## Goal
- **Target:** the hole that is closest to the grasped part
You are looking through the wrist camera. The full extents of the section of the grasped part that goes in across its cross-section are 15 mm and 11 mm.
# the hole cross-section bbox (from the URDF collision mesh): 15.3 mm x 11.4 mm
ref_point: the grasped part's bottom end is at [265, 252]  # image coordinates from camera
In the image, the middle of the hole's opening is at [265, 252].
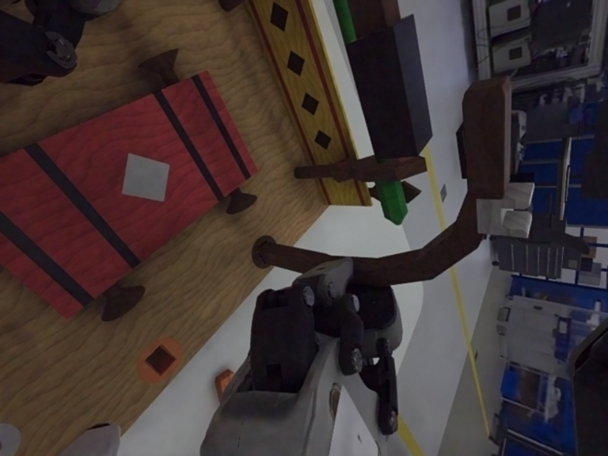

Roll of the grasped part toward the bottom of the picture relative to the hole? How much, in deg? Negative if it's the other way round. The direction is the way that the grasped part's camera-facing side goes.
0.0
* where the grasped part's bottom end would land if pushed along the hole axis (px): [263, 252]
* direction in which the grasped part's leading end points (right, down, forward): [-0.75, -0.10, 0.65]
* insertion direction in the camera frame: [-0.74, -0.07, 0.67]
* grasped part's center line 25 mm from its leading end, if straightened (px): [286, 256]
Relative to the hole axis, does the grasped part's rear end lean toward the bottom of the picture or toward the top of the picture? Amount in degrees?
1.3° down
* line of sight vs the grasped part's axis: 42.8°
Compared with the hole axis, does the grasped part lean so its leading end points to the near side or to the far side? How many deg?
1.2° to the near side
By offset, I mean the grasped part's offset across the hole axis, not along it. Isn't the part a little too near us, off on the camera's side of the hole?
Yes
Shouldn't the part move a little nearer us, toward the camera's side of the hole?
No
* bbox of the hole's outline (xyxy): [256, 240, 273, 263]
